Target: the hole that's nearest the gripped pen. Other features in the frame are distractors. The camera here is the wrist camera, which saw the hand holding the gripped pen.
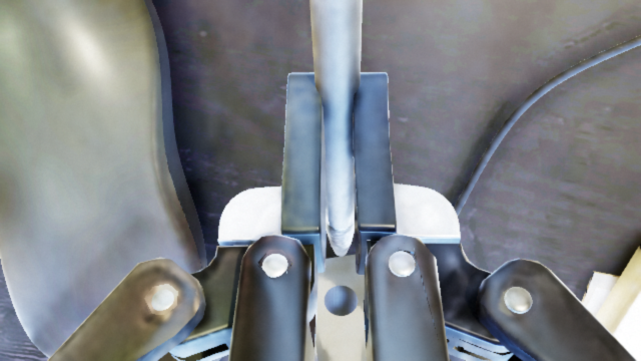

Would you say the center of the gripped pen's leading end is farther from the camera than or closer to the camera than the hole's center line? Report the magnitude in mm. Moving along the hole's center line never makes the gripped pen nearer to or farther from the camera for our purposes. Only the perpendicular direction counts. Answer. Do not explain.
Farther, 4.7 mm
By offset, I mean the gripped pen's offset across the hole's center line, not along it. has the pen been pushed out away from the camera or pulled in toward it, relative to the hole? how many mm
pushed out away from the camera, 4.7 mm
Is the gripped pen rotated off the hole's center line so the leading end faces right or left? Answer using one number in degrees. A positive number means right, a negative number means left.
+1
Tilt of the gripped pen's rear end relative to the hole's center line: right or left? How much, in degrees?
Left, 1°
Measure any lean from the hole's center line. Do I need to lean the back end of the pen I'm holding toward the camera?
No.
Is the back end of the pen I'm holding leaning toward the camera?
Yes.
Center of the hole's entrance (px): x=340, y=300
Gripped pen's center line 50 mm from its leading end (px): x=338, y=154
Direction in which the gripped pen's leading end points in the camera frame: [0.04, 0.55, 0.83]
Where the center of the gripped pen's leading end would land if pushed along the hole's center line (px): x=340, y=287
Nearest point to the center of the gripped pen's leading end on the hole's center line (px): x=341, y=263
